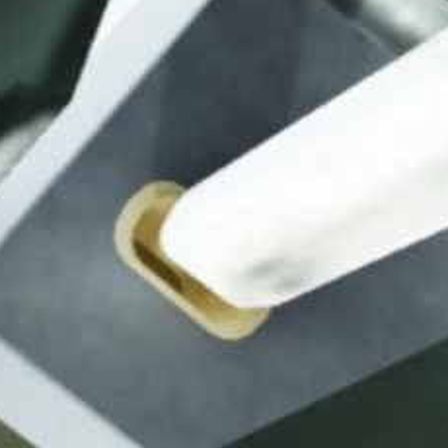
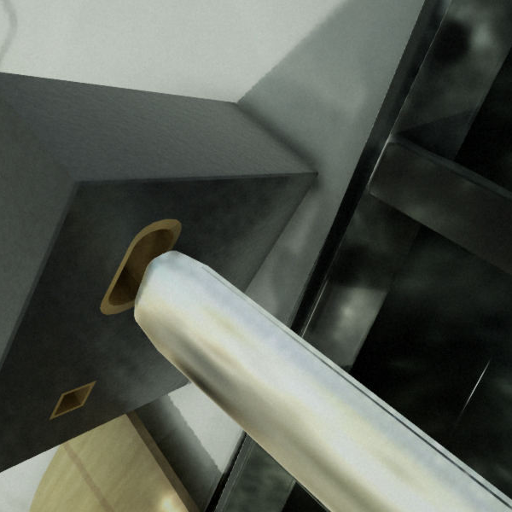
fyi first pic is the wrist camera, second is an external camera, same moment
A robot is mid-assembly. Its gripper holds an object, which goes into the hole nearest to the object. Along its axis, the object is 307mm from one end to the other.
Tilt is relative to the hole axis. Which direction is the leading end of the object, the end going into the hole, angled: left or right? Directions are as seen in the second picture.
left
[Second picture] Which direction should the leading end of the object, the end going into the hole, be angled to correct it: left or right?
right
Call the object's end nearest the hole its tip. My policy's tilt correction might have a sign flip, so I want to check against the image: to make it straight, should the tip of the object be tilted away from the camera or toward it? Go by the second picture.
The tip should be tilted toward the camera.
